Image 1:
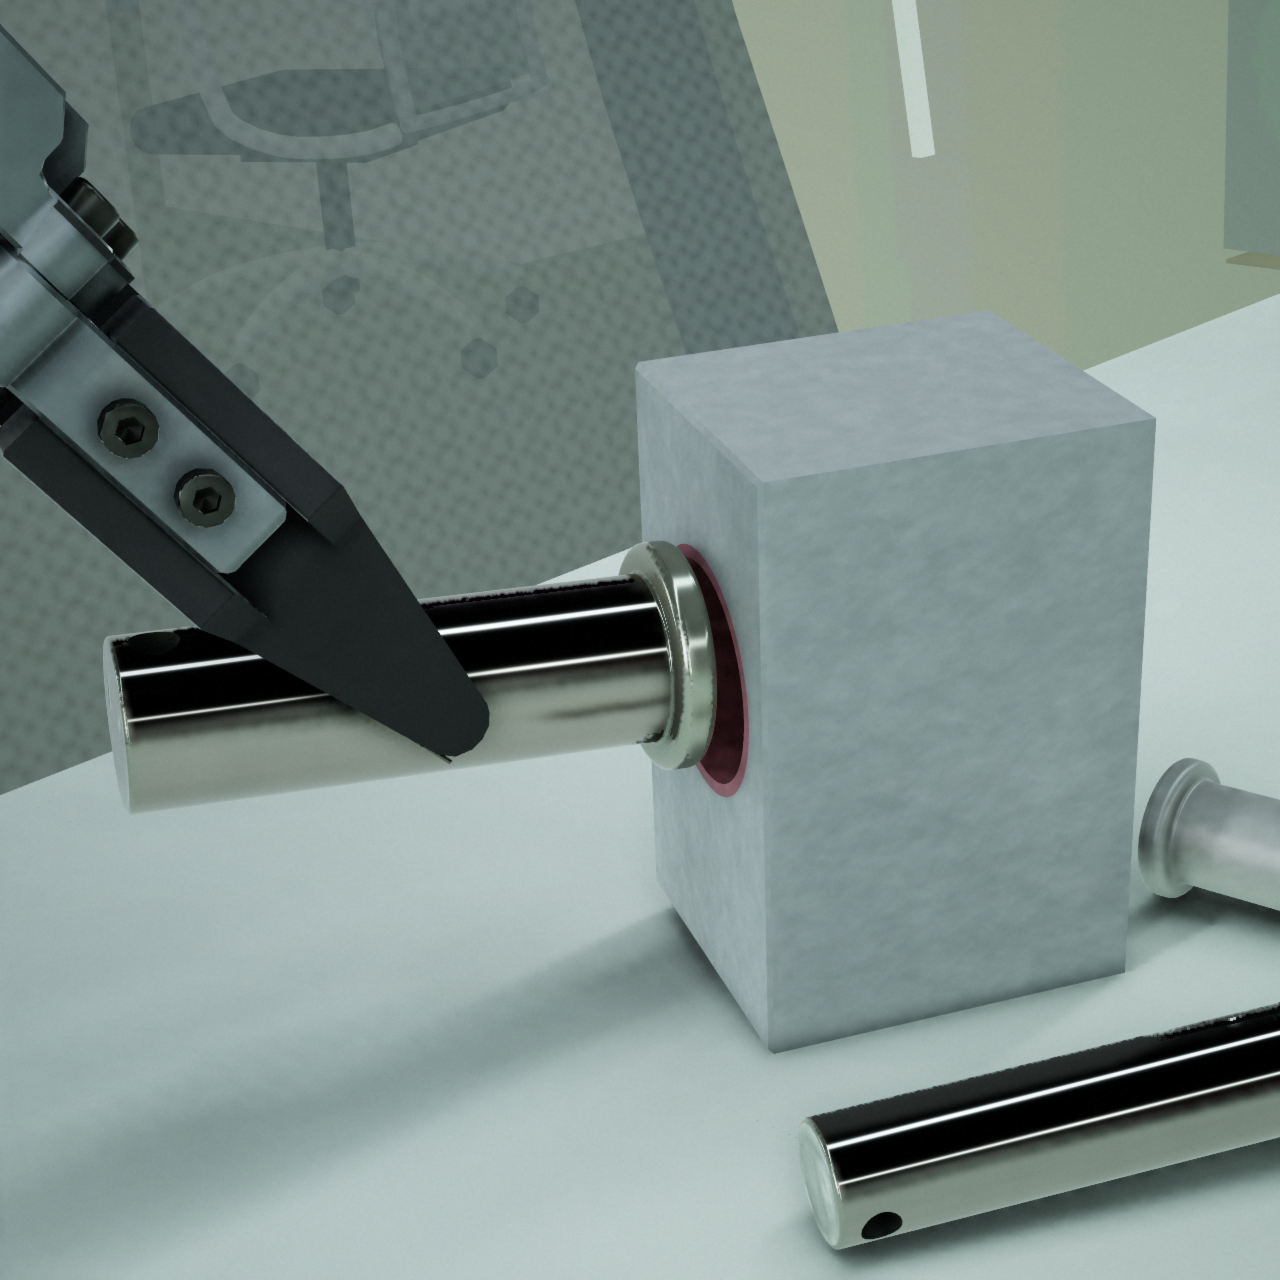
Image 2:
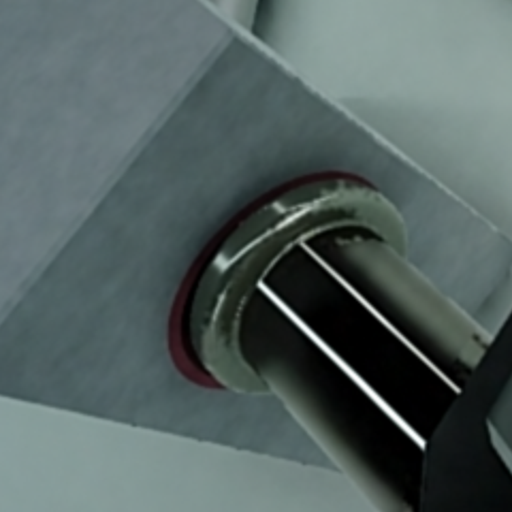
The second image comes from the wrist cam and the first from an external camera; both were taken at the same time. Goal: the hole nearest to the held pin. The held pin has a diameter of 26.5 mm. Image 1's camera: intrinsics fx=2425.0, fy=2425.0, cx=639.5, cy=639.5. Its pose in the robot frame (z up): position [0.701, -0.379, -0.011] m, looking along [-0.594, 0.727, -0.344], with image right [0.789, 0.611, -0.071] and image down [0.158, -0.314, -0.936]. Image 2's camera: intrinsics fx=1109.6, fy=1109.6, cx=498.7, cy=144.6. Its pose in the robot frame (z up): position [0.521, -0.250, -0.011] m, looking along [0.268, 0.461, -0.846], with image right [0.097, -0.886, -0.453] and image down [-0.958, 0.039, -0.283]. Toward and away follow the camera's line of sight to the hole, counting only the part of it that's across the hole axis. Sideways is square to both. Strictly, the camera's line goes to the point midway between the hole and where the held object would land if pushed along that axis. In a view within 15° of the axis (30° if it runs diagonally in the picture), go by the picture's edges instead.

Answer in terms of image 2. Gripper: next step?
Swing the held pin's back end 3° away from the viewer, pivoting on its leading end. Move the held pin 1 mm toward the bottom of the picture and 4 mm away from the viewer. Then push it straight in.
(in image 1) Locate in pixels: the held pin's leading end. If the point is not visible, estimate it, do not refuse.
(680,653)
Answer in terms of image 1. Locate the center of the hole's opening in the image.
(703,670)
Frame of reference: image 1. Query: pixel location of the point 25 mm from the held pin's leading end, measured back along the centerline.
(472,680)
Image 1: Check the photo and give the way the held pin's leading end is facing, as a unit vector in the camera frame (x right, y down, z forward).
[0.95, -0.12, 0.29]
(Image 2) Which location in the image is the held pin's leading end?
(294,278)
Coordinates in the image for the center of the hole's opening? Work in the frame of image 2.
(285,283)
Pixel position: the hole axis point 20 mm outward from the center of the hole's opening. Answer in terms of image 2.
(394,390)
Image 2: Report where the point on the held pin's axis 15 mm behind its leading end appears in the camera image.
(374,358)
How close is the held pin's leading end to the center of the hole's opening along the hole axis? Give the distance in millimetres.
3 mm
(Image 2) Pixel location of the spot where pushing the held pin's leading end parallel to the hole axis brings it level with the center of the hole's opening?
(277,261)
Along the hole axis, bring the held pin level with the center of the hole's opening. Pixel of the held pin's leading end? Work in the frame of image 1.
(707,648)
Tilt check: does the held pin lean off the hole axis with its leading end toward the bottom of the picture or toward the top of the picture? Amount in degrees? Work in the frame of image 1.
3° down
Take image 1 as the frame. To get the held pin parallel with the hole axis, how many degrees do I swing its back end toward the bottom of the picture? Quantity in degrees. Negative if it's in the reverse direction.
+3
